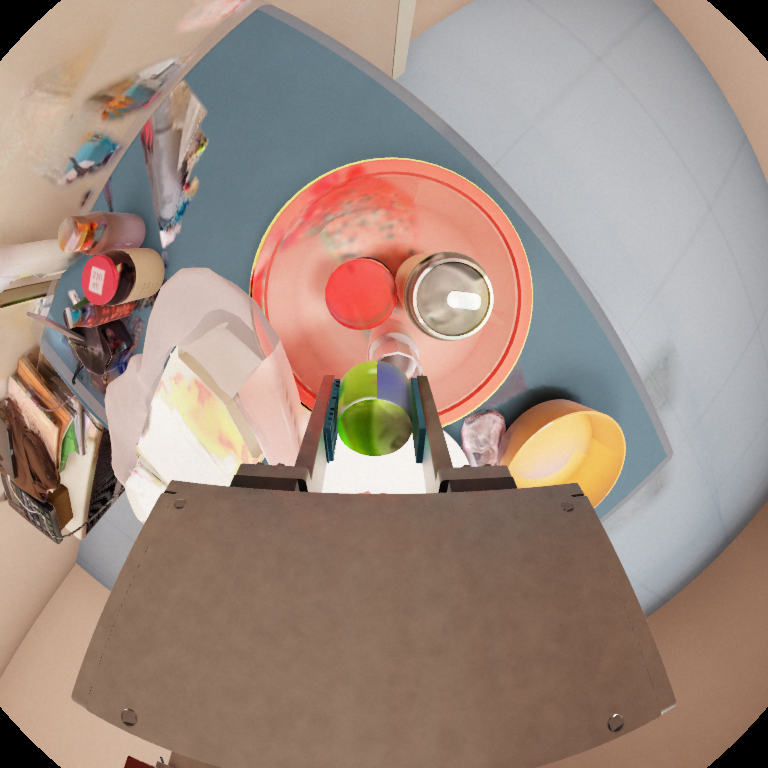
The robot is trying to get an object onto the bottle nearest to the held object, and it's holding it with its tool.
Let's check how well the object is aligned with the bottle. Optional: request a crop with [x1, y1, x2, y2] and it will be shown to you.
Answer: [280, 300, 450, 470]
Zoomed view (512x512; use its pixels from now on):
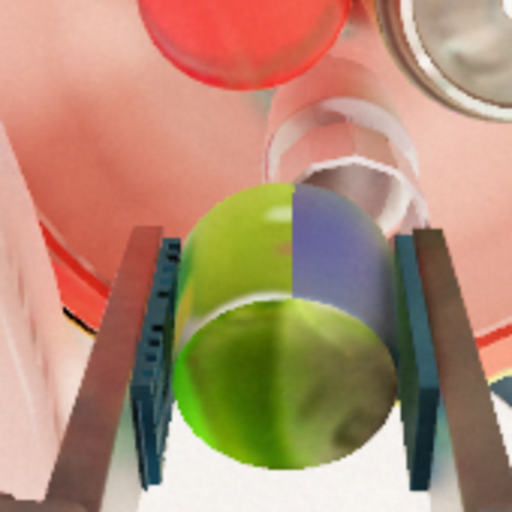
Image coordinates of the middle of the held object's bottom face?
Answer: [287, 275]
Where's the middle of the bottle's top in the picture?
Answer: [349, 236]
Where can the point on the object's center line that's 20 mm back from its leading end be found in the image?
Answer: [286, 339]
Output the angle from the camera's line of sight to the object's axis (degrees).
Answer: 34
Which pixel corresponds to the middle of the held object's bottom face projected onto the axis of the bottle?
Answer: [355, 275]
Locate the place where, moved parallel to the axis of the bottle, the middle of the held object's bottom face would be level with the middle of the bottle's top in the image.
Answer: [287, 236]
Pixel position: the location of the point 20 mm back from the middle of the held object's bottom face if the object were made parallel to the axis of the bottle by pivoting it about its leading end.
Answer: [286, 319]
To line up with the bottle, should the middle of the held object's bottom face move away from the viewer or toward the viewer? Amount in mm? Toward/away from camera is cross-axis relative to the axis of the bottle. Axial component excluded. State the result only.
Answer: 1 mm away
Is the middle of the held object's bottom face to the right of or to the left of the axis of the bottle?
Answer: Left
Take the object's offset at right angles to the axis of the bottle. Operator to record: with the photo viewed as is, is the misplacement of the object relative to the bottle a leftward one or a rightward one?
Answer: Leftward
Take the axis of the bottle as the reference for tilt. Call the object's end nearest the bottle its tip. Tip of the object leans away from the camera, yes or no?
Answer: No
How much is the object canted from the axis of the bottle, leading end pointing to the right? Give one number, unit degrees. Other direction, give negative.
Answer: 1
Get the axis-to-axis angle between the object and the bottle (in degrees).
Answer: 12
